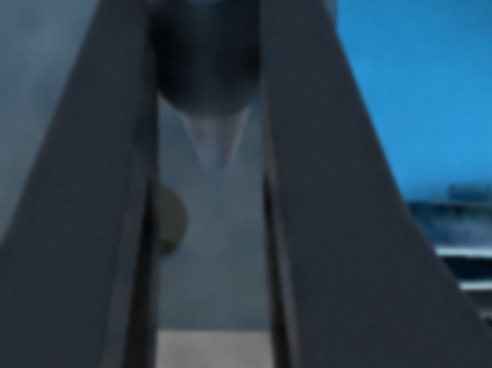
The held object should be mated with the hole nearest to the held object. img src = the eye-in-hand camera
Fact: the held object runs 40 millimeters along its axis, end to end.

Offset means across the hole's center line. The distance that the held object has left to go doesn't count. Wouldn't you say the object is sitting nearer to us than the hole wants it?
Yes

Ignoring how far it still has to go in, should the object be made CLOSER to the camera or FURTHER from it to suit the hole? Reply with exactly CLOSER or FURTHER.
FURTHER

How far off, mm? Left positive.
-8 mm
